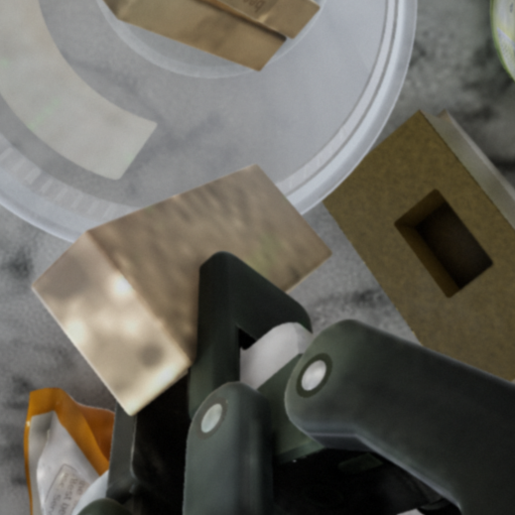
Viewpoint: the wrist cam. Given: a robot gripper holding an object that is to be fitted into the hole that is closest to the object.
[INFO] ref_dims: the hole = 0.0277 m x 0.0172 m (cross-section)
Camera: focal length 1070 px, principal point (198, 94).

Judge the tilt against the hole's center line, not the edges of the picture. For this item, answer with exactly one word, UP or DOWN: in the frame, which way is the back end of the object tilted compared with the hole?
DOWN
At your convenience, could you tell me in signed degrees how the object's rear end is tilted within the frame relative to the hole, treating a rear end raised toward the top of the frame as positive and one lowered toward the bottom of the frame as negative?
-13°
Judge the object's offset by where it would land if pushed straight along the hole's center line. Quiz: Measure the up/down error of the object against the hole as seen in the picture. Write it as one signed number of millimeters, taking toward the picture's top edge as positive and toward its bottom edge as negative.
-3 mm
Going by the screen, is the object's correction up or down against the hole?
The correction is up on the screen.
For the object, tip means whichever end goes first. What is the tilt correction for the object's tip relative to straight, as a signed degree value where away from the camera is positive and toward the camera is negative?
-11°
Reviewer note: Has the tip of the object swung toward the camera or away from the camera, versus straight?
The tip has swung 11° away from the camera.
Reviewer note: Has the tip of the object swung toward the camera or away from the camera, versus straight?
The tip has swung 11° away from the camera.
